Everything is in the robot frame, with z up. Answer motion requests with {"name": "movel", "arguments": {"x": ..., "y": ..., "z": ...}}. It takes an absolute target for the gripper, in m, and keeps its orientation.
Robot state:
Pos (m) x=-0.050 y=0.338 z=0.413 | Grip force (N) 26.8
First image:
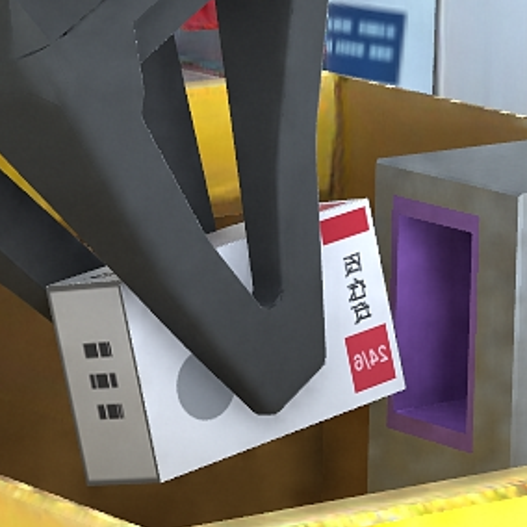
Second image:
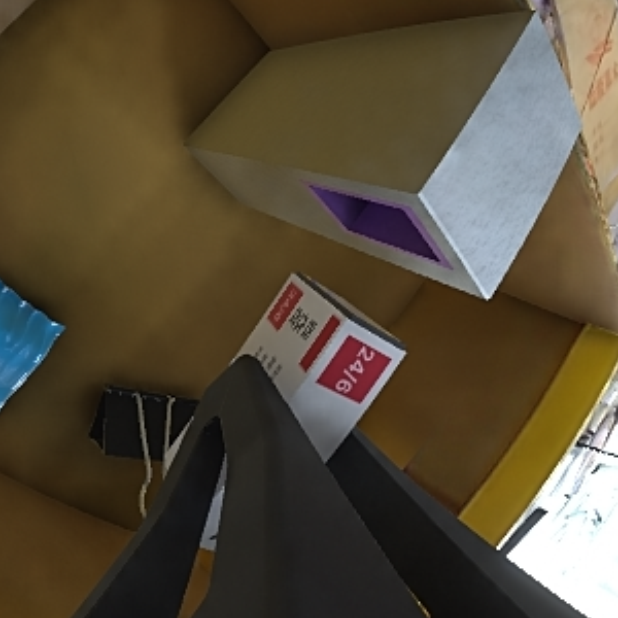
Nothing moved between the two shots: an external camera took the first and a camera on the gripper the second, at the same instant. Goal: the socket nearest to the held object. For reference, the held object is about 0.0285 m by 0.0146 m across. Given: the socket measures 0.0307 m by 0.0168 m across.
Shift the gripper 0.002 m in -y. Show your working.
Now at x=-0.050 y=0.338 z=0.413
Move by x=0.000 y=-0.002 z=0.000
x: -0.050 + 0.000 = -0.050
y: 0.338 - 0.002 = 0.336
z: 0.413 + 0.000 = 0.413
=> {"name": "movel", "arguments": {"x": -0.050, "y": 0.336, "z": 0.413}}
